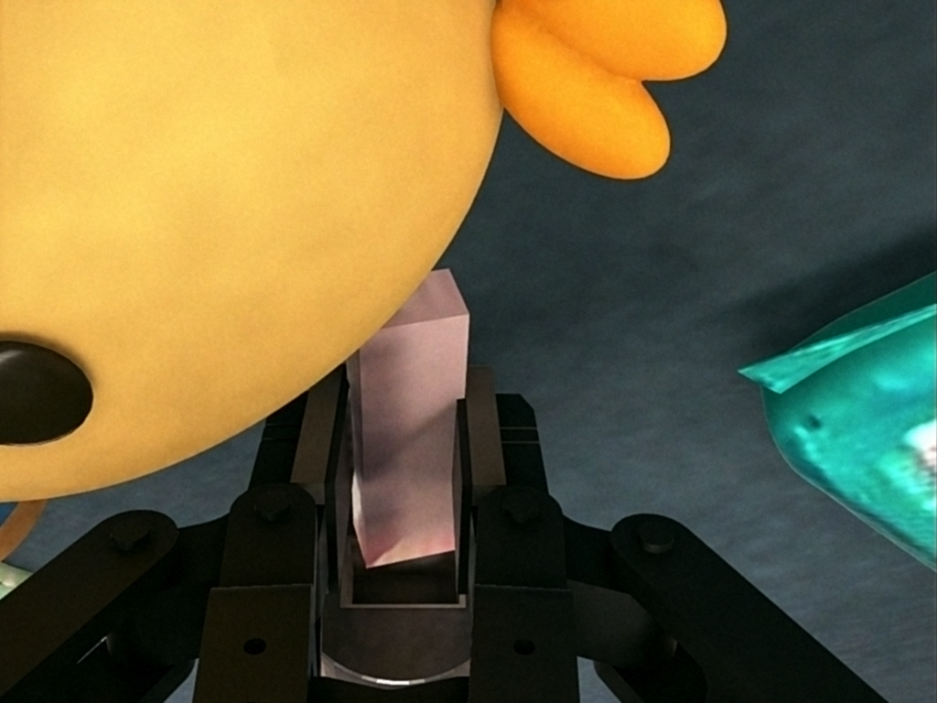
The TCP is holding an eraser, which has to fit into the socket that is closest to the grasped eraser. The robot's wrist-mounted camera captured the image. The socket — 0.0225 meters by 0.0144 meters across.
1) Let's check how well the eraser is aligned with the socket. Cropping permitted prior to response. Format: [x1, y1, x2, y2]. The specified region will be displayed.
[160, 230, 620, 690]
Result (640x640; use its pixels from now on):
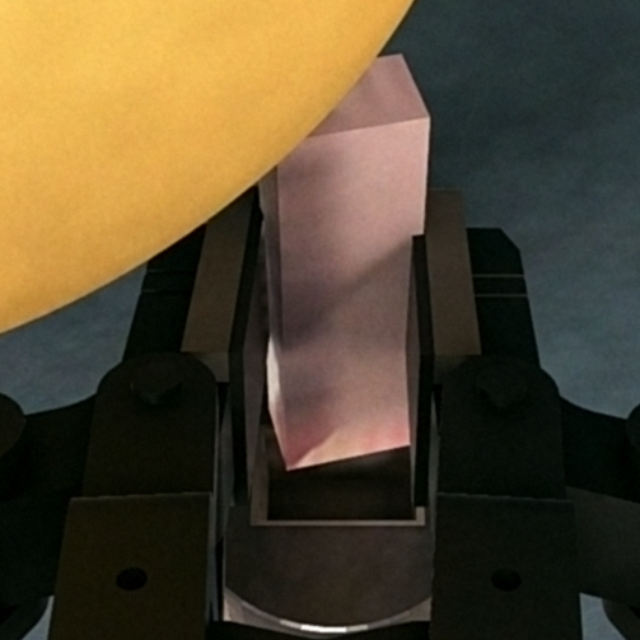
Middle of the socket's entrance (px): [338, 473]
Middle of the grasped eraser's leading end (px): [340, 428]
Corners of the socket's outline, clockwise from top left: [263, 429], [415, 429], [416, 520], [257, 520]
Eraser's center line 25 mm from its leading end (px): [342, 323]
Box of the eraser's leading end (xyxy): [269, 384, 413, 474]
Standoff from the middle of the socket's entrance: 2.7 mm
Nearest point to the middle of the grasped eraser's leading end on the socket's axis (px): [338, 465]
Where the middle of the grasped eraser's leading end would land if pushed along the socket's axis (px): [341, 437]
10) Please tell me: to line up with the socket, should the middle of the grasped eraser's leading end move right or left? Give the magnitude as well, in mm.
0.6 mm left
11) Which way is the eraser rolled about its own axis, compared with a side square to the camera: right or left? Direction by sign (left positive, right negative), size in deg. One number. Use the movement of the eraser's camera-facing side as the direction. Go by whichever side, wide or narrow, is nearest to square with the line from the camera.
-16
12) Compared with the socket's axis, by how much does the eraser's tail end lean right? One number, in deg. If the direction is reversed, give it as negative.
+1
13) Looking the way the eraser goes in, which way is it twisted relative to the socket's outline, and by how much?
Counterclockwise, 16°
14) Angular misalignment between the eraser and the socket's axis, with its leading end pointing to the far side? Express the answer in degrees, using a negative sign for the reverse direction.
-5
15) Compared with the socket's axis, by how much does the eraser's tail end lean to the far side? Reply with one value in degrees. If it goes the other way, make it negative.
+5
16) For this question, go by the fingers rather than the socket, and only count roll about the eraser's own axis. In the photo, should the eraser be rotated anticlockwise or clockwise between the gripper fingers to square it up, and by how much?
It should be rotated 16° clockwise between the fingers.
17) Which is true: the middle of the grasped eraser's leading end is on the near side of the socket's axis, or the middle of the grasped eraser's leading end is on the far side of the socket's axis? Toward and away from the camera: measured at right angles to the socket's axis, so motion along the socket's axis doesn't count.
Far side
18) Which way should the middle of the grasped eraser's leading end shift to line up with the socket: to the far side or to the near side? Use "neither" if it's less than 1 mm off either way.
Near side
